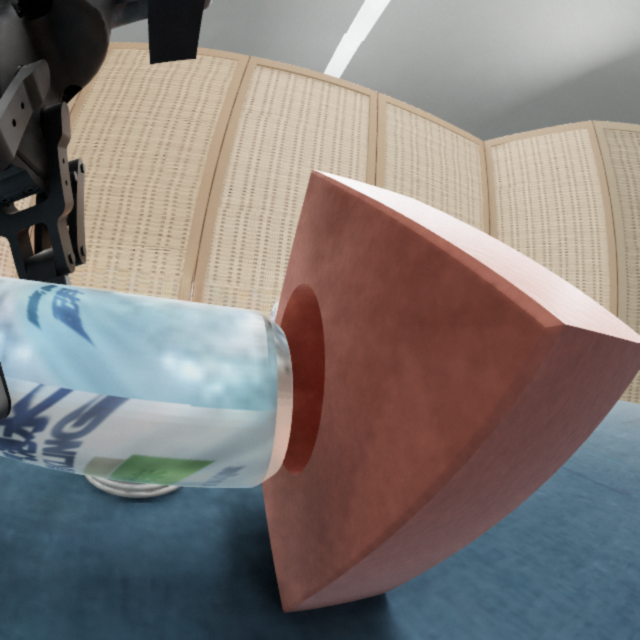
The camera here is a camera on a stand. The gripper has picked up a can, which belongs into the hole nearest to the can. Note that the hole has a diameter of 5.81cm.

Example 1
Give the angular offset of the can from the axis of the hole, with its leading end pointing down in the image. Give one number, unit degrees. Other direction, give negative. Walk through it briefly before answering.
Leading end at [269, 399]
50 mm back along its center line: [109, 385]
If it were straight, that would be at [112, 385]
The difference has a component of 0.2 px up in the image
At about 3.31 px/mm, that's 0.2 / 3.31 = 0.1 mm
Its tail end leans asin(0.1 / 50) = 0° that way
Answer: 0
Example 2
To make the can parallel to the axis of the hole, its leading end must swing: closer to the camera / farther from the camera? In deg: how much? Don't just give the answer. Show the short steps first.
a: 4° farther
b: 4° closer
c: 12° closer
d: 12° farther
If it were straight, the can would be seen about 79° from end-on
It's seen about 75° from end-on
Its tail end leans 79 - 75 = 4° closer to the camera, so its leading end points farther from the camera
Answer: b
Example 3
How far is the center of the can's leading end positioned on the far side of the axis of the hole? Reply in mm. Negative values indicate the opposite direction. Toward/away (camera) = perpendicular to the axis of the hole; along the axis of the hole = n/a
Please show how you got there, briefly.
Leading end at [269, 399], hole at [291, 378]
Gap along the axis ≈ 5.7 mm
Pushed straight in, it lands at [286, 400]
Its miss has a component of 3.9 px farther from the camera
Scale that way ≈ 0.78 px/mm
Offset = 3.9 / 0.78 = 5.0 mm
Answer: +5.0
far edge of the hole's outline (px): [273, 380]
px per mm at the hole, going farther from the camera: 0.8
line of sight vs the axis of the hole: 76°
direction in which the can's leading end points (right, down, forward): [0.92, 0.12, 0.38]
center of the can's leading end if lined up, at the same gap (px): [273, 377]
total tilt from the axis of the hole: 4°
